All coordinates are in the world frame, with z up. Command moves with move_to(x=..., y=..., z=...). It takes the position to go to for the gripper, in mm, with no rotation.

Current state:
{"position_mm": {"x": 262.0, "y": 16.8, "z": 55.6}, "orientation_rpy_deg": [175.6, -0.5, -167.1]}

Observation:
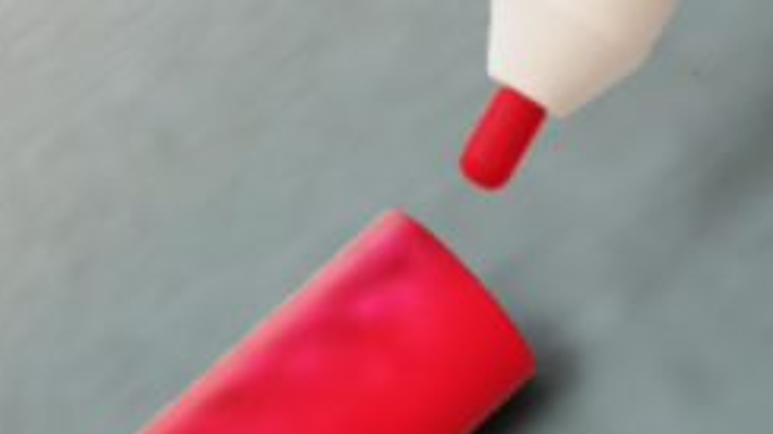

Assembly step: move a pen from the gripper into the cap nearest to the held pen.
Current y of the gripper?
16.8 mm
